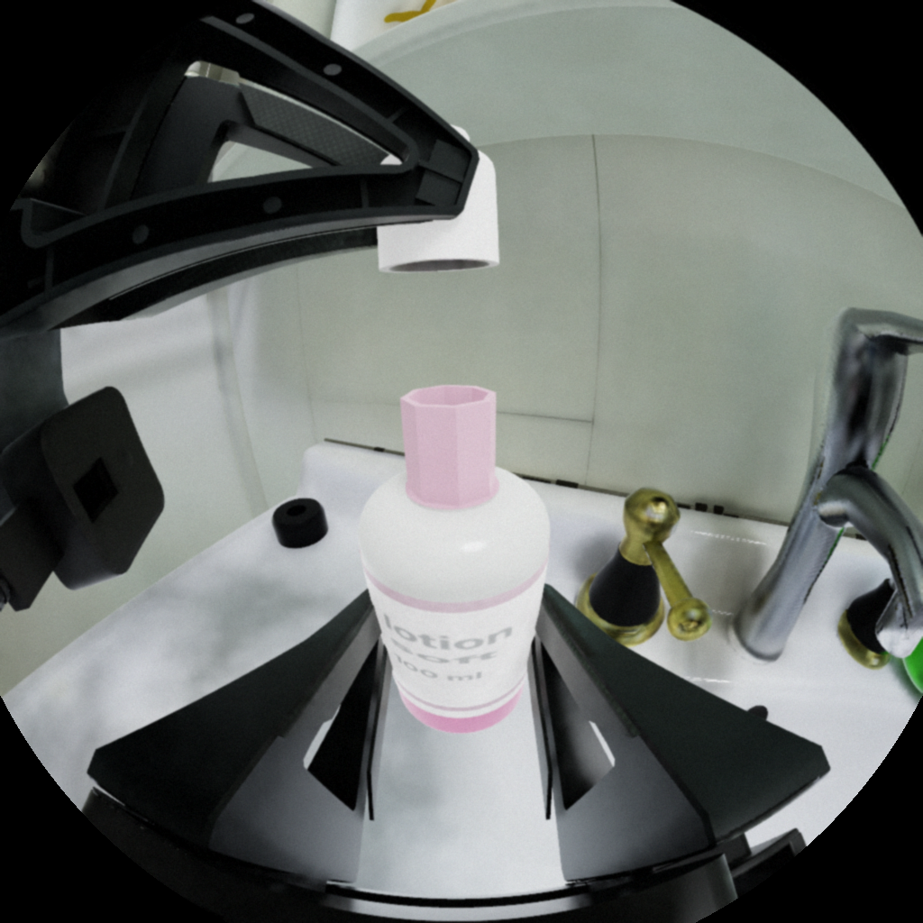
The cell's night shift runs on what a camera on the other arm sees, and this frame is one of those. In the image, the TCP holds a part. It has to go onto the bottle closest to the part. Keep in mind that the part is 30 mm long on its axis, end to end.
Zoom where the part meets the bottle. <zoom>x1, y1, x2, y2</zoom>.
<zoom>270, 140, 580, 450</zoom>
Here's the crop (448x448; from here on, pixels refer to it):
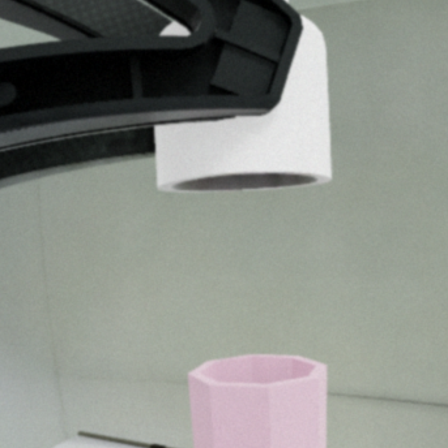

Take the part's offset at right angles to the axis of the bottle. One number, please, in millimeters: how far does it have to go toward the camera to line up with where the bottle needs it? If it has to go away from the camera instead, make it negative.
+6.5 mm
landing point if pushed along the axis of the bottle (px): [251, 358]
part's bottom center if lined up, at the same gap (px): [250, 176]

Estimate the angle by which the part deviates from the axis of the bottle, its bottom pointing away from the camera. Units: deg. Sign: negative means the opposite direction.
1
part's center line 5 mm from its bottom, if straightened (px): [243, 148]

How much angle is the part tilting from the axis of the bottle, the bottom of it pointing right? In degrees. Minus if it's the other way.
1
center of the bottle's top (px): [257, 368]
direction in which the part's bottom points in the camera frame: [0.04, 0.90, 0.43]
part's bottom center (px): [244, 182]
